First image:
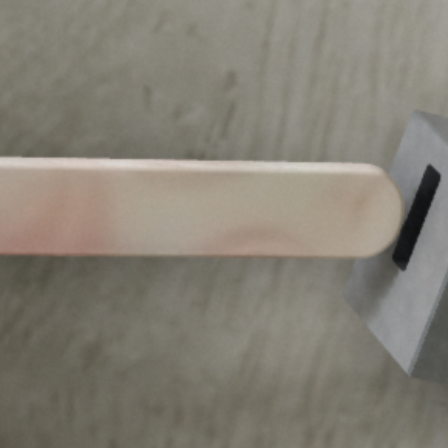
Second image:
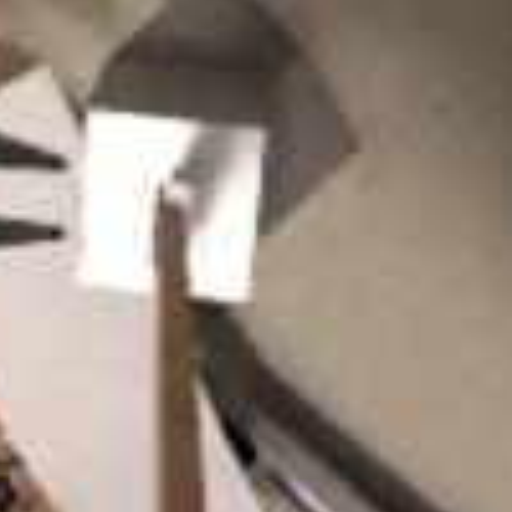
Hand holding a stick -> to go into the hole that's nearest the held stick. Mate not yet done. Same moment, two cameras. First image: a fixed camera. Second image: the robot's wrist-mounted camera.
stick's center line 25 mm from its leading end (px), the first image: [239, 209]
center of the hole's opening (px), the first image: [416, 217]
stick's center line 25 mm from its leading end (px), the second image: [170, 276]

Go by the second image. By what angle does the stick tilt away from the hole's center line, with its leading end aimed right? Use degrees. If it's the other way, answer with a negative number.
-3.6

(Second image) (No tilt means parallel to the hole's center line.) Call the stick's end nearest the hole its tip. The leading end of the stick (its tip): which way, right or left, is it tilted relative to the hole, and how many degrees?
Left, 3.6°

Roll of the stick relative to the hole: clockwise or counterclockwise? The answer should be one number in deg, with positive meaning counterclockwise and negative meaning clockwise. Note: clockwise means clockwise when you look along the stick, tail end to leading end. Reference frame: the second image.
1.2
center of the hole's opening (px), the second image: [171, 227]

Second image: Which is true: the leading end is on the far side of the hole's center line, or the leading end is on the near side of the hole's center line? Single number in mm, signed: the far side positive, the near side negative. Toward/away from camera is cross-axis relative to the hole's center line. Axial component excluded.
0
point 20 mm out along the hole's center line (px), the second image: [156, 287]
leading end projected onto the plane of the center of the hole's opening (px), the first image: [417, 215]
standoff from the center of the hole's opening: 3 mm
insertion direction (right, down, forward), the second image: [0.07, -0.41, 0.91]
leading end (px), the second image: [169, 237]

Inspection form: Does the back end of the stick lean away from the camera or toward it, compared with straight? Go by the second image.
The back end leans 15.3° toward the camera.
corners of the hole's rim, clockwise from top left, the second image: [157, 181], [192, 185], [184, 273], [150, 269]
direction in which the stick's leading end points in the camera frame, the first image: [0.97, 0.01, 0.24]
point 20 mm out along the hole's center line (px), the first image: [298, 189]
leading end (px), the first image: [401, 211]
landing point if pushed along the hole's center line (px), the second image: [171, 230]

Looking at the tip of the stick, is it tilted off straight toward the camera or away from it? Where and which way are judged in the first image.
Toward
